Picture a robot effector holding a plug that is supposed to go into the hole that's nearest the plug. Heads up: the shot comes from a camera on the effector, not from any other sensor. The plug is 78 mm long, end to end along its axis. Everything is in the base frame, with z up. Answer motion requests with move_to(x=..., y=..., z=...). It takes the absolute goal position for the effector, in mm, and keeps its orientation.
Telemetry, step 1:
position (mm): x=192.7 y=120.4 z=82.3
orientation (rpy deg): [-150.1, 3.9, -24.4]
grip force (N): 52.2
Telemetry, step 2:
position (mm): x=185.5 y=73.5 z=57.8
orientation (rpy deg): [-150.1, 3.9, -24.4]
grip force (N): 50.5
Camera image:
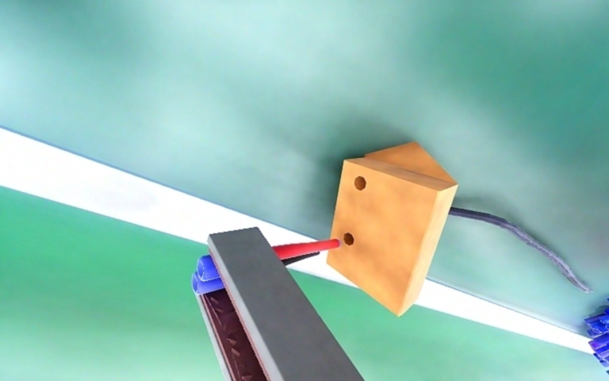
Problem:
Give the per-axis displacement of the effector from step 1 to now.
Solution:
x=-7.2 y=-46.9 z=-24.5
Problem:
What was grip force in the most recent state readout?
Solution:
50.5 N
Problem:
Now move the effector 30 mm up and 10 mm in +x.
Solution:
move_to(x=195.5, y=73.5, z=87.8)
